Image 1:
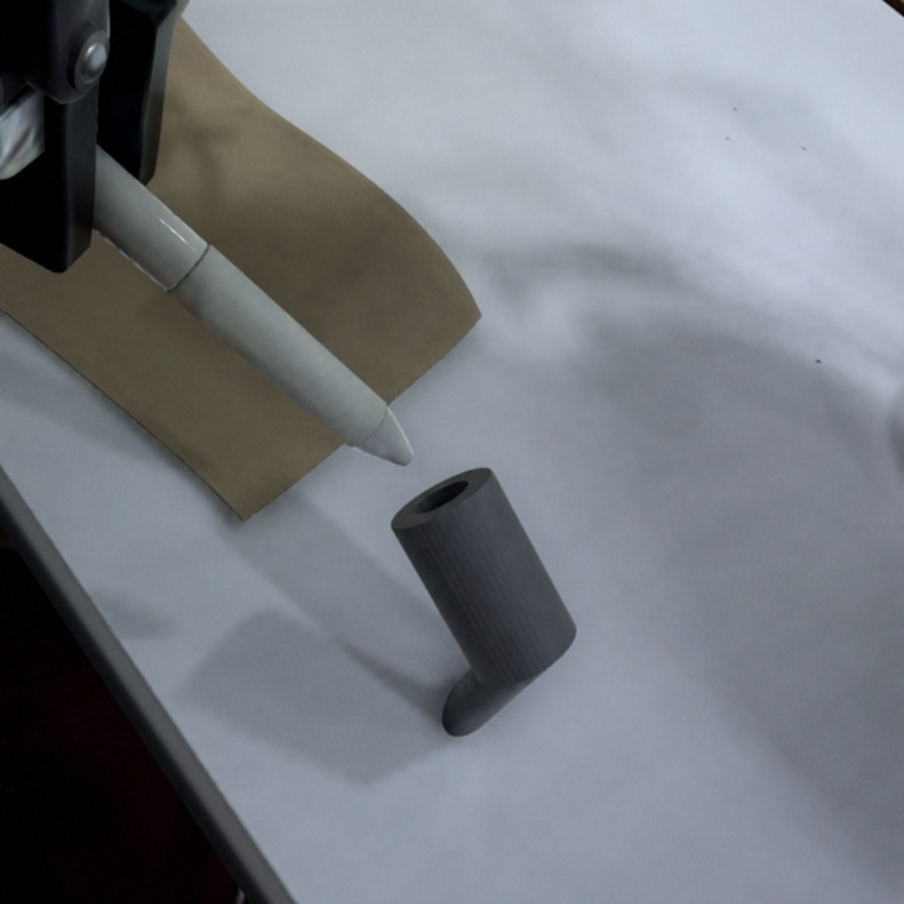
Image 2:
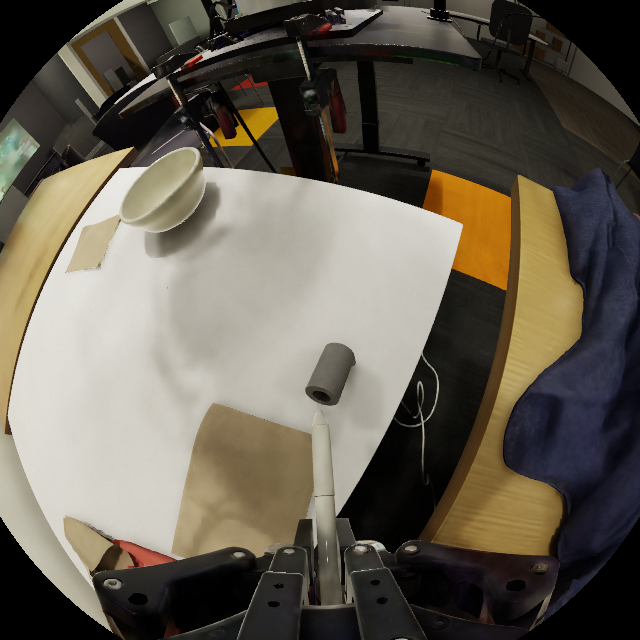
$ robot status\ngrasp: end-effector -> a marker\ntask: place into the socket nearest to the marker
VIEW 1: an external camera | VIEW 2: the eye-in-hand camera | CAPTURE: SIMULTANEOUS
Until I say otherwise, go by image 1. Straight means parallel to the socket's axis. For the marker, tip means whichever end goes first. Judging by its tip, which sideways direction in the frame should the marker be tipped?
Left
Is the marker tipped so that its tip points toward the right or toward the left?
Its tip points toward the right.
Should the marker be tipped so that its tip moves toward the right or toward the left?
Its tip should move toward the left.
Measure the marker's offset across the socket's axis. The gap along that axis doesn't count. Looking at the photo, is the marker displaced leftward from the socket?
Yes
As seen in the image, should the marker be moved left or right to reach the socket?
Right
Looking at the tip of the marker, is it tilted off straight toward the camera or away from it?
Away
